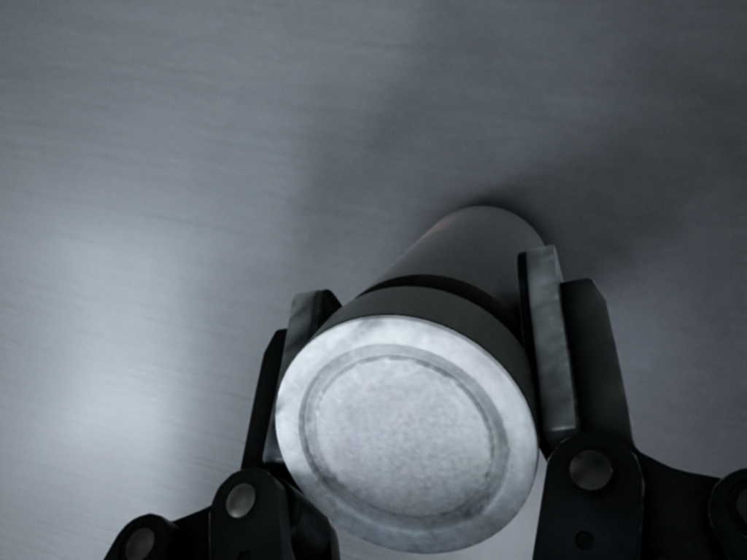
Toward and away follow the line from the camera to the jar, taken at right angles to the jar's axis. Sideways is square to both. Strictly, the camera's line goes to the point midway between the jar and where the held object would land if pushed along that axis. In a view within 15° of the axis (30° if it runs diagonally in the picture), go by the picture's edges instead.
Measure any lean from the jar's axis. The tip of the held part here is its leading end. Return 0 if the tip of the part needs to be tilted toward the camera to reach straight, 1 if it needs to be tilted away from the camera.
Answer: 1
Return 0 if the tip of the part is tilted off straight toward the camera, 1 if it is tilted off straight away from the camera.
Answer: 0
